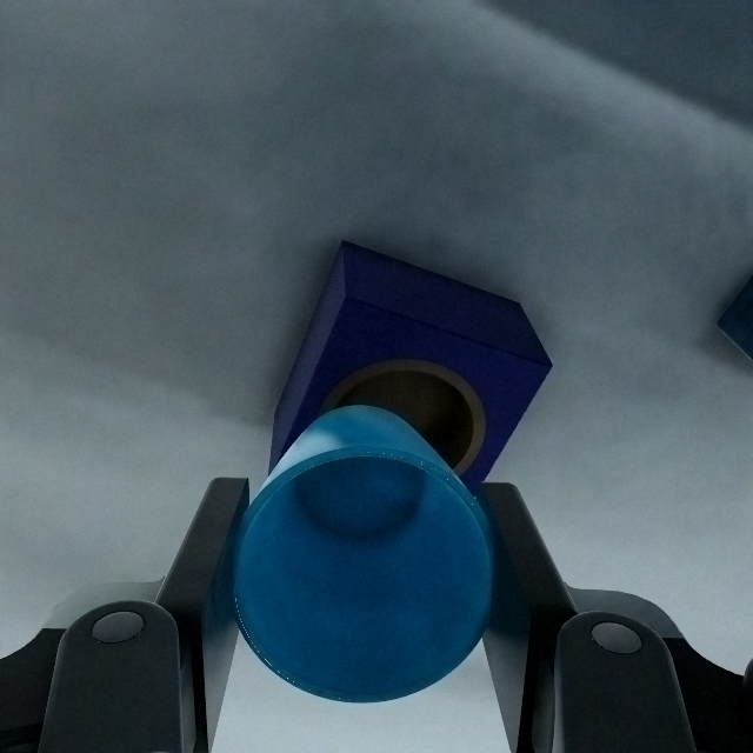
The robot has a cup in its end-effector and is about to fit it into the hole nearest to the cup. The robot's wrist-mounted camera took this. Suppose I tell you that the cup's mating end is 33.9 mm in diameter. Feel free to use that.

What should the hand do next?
Swing the cup's back end 22° away from the camera, pivoting on its leading end. Shift the cup 10.4 mm right and 1.0 mm away from the camera. Then slide it straight in.
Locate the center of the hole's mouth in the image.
(400, 433)
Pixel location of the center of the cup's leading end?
(359, 472)
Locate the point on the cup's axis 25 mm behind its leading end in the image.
(361, 512)
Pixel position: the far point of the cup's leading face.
(367, 538)
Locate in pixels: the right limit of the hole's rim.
(473, 425)
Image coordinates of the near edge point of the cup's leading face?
(351, 404)
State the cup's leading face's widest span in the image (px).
140 px
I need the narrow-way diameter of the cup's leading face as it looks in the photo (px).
135 px
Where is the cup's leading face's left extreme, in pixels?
(289, 480)
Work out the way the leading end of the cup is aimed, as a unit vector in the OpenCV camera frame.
[-0.04, -0.16, 0.99]
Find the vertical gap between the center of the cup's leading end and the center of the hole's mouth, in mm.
14.4 mm
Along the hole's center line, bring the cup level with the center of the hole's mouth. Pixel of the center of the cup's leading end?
(356, 434)
